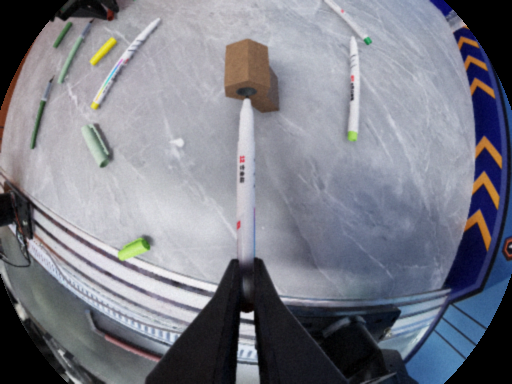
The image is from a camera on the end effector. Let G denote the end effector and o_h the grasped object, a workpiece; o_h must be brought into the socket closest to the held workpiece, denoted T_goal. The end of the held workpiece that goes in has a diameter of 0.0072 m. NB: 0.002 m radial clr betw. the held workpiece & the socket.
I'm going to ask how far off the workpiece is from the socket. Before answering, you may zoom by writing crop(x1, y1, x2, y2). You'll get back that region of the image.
crop(210, 60, 310, 160)
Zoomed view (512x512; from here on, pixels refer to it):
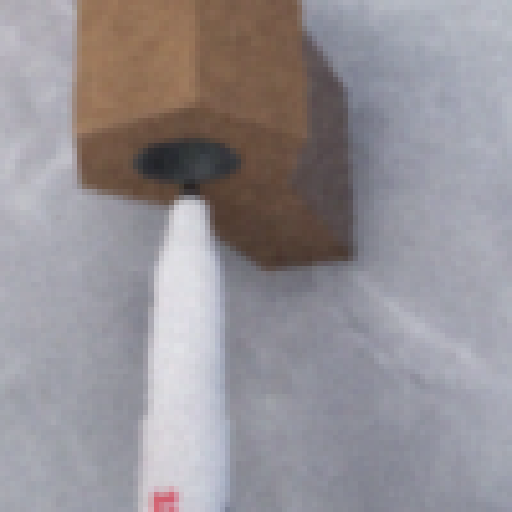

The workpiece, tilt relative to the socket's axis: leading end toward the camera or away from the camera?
away

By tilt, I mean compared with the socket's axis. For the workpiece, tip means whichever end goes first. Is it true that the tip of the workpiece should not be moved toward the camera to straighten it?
No

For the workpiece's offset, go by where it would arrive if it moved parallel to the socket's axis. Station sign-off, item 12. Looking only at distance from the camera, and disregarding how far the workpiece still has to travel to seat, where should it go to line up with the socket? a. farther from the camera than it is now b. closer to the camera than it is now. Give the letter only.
b

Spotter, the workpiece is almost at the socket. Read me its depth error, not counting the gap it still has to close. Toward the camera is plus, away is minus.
-2.8 mm

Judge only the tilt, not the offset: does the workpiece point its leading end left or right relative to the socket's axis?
right

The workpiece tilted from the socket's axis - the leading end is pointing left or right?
right
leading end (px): (190, 181)
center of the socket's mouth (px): (187, 162)
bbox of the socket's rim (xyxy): [141, 143, 232, 180]
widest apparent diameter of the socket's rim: 91 px
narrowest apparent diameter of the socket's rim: 37 px
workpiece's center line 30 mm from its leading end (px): (186, 394)
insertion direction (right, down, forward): [-0.02, -1.00, -0.10]
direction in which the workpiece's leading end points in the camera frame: [0.00, -1.00, 0.10]
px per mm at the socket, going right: 8.1
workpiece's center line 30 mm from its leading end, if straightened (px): (193, 408)
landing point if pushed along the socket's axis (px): (190, 171)
